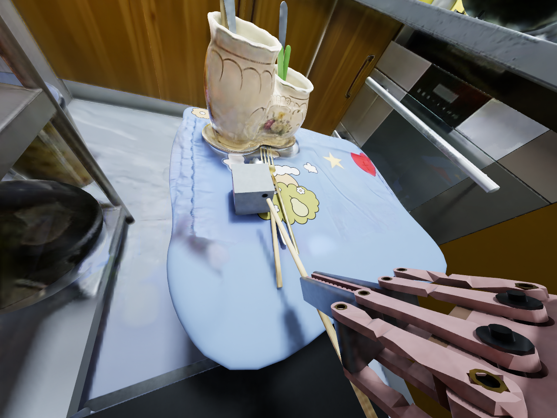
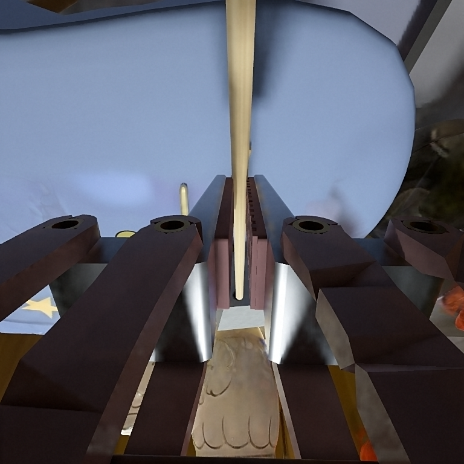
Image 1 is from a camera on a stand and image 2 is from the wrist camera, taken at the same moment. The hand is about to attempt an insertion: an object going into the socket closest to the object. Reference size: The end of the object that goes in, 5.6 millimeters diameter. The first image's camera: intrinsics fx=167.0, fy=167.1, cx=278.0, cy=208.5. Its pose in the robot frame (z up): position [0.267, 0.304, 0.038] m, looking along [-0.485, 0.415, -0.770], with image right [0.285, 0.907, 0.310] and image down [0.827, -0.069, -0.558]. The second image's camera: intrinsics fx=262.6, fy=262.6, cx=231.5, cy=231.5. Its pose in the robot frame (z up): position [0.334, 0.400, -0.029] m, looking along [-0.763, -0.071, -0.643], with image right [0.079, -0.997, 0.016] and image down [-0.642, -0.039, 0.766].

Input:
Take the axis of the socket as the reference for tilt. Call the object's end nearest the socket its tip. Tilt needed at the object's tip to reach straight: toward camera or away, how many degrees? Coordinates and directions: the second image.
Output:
Toward, 6°

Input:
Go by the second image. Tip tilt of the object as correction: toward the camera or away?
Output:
As correction, the tip should be tilted 6° toward the camera.

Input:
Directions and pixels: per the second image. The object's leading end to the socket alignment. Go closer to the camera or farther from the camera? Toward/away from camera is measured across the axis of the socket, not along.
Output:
farther

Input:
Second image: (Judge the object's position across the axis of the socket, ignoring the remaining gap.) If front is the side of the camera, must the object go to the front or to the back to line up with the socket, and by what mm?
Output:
To the back, 6 mm.

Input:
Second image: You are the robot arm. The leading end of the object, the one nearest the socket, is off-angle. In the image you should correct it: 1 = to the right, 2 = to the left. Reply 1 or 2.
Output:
2

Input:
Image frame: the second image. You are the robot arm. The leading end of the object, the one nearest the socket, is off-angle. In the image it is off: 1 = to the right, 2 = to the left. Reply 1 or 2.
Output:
1

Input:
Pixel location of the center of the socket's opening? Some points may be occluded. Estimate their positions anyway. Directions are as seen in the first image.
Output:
(264, 195)

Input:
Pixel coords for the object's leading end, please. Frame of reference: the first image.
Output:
(268, 199)

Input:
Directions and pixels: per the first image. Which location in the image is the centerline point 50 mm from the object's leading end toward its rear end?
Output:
(284, 234)

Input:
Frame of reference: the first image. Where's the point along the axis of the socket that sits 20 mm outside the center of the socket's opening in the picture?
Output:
(267, 208)

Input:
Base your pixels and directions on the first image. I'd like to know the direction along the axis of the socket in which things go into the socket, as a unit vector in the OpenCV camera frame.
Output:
[-0.23, -0.83, 0.51]

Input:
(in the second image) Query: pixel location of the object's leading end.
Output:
(239, 296)

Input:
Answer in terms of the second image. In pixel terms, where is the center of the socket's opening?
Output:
(237, 295)

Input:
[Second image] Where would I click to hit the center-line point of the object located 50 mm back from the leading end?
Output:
(239, 262)

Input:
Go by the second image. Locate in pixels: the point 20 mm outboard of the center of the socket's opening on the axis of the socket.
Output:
(241, 283)

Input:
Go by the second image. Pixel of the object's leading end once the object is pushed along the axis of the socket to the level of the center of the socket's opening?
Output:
(237, 302)

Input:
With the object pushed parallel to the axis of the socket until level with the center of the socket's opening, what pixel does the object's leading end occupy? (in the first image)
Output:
(266, 192)

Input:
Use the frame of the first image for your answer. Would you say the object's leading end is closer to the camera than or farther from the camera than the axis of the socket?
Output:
closer

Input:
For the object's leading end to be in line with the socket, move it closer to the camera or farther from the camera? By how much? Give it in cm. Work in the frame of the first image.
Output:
farther, 0.5 cm
